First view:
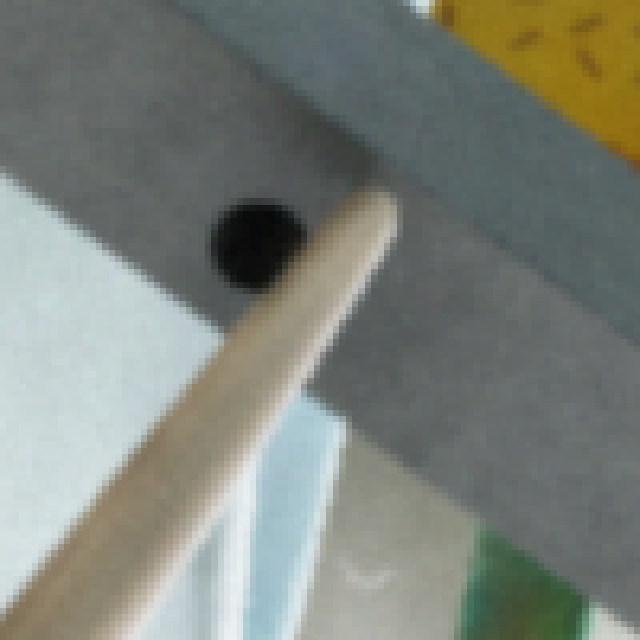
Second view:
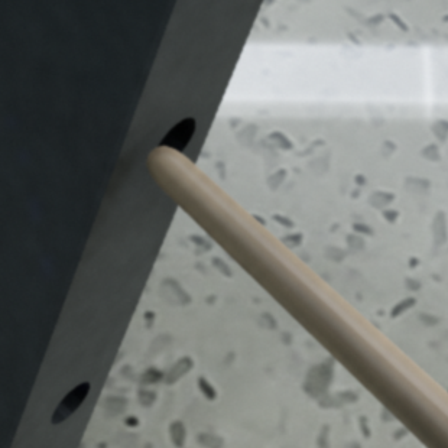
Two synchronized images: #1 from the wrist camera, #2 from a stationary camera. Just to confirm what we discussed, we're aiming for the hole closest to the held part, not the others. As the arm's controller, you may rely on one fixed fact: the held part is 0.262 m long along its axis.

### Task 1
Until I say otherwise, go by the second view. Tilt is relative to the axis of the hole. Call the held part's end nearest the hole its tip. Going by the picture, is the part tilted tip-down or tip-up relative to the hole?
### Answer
tip-up
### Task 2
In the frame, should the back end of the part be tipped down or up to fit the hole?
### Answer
up
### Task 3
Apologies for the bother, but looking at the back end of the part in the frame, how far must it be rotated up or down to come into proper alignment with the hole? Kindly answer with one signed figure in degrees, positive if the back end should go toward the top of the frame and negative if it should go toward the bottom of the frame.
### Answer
+4°
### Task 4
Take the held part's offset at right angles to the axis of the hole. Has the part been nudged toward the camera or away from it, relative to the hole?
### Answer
Toward it
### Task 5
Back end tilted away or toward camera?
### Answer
away
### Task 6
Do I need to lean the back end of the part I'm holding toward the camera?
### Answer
Yes.
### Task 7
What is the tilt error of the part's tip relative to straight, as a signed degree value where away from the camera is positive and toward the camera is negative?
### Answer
-5°
